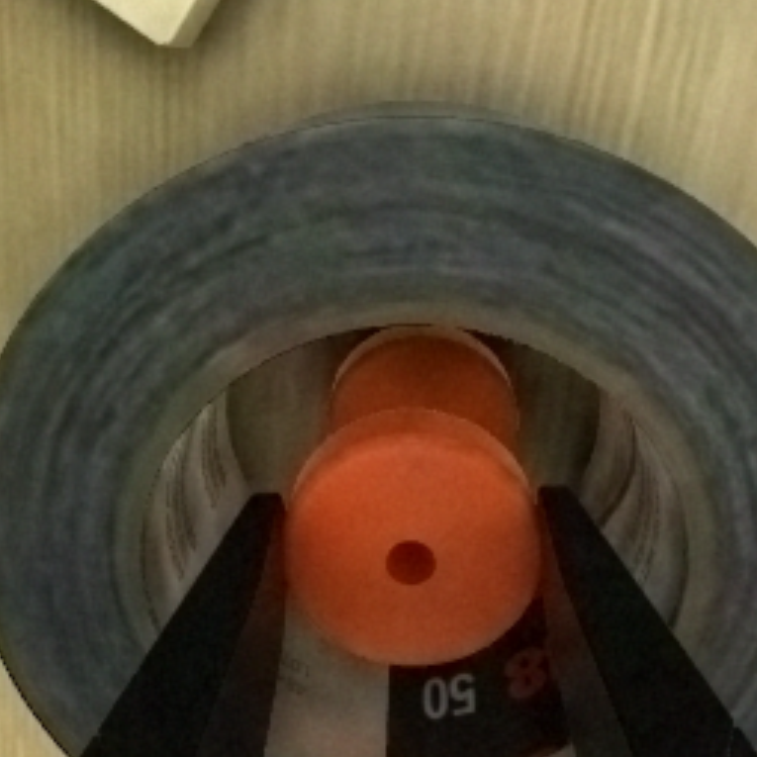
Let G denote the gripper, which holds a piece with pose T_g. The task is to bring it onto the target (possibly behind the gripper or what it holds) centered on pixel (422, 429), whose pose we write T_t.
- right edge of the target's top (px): [519, 428]
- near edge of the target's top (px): [420, 338]
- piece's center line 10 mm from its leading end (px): [411, 558]
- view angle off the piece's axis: 32.2°
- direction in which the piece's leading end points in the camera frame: [0.03, -0.22, 0.98]
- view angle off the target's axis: 28.6°
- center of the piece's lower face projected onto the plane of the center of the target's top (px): [411, 428]

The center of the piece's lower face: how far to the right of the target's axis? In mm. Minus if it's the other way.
-2.1

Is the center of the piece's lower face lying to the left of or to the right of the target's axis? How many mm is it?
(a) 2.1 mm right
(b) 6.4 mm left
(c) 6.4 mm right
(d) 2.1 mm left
d

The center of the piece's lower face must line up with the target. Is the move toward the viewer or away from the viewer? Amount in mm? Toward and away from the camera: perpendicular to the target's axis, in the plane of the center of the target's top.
away, 0.2 mm

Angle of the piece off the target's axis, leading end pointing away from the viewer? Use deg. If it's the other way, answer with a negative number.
3.1
